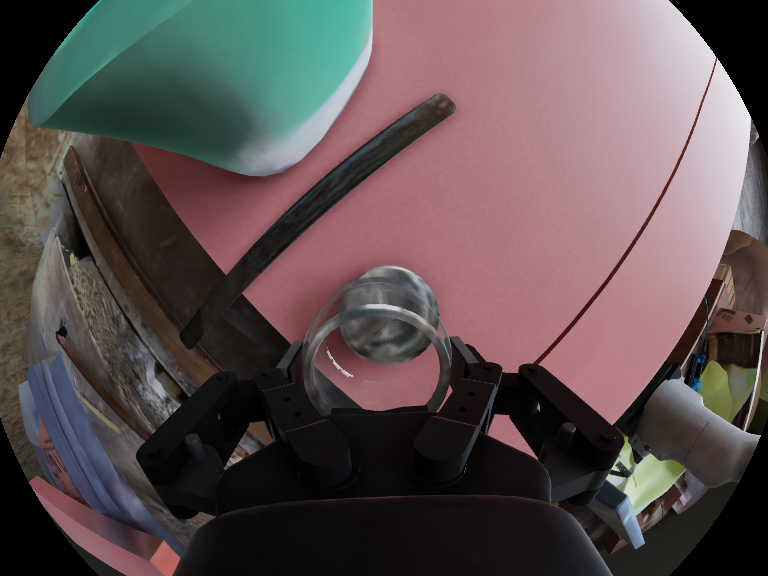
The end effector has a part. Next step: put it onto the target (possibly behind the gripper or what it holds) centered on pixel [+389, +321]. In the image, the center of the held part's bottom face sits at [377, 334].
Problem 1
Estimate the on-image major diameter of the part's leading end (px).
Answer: 109 px

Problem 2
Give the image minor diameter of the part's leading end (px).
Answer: 103 px

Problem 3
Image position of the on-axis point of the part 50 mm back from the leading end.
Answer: [376, 368]

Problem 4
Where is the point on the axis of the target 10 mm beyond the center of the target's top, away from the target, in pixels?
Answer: [389, 325]

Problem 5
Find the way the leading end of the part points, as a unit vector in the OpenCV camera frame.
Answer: [-0.02, -0.16, 0.99]

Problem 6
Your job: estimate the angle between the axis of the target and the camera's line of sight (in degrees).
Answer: 17°

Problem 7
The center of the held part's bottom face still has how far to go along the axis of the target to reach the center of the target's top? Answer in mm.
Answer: 8 mm

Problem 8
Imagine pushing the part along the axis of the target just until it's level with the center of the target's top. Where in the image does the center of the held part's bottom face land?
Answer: [377, 330]

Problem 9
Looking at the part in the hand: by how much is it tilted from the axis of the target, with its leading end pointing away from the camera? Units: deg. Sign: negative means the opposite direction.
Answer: 1

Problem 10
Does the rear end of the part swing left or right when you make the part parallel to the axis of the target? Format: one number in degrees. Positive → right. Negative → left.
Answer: -1

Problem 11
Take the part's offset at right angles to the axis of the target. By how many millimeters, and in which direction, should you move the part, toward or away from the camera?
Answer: 7 mm toward the camera

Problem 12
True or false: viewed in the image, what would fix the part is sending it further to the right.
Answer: True

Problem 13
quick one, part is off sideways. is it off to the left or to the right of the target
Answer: to the left
